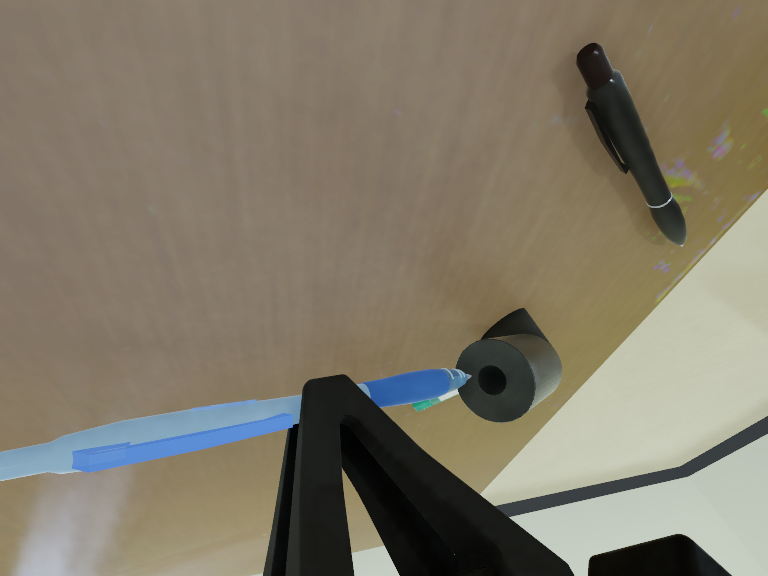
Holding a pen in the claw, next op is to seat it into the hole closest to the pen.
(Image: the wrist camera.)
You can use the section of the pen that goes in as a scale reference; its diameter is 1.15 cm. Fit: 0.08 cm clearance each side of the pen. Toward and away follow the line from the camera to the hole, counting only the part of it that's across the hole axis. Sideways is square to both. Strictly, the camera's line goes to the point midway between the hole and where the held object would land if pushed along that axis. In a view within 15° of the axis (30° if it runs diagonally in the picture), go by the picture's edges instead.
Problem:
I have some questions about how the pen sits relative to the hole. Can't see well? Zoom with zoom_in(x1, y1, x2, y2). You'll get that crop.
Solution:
zoom_in(370, 280, 530, 440)
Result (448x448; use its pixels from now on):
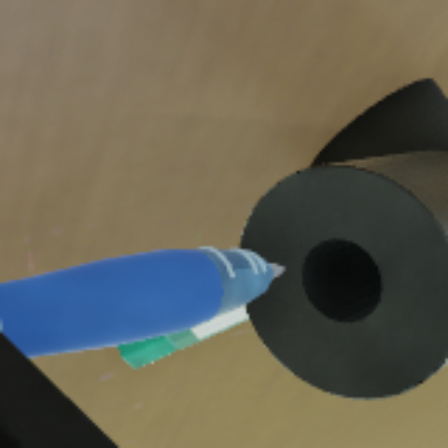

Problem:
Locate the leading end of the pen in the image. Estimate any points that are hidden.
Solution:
(282, 268)

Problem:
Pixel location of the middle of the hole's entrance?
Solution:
(340, 280)

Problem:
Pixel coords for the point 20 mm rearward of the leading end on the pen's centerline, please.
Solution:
(191, 286)

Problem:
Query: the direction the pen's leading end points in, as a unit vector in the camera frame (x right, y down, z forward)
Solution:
[0.81, 0.03, 0.59]

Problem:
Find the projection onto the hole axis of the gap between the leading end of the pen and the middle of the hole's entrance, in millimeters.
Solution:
9.3

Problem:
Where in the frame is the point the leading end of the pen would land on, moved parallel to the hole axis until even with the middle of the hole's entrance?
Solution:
(306, 260)

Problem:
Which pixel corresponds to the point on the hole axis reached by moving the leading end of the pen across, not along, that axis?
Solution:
(318, 289)

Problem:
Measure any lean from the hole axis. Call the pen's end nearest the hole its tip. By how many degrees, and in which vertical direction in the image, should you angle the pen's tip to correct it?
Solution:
5° up

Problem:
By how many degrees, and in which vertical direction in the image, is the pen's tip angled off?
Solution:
5° down

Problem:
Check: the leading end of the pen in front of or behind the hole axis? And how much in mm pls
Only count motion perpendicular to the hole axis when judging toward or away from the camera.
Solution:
4.2 mm behind

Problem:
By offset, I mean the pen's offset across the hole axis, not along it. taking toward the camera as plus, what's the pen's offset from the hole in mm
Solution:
-4.2 mm

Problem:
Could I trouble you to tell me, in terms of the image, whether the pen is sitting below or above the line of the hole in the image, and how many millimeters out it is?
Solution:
Above, 4.7 mm

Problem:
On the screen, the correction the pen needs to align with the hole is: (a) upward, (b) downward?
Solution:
(b) downward

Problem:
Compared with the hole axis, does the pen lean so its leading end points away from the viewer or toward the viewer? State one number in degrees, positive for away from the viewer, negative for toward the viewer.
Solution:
-15

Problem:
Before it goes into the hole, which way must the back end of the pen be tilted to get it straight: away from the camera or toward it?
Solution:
The back end must be tilted 15° toward the camera.
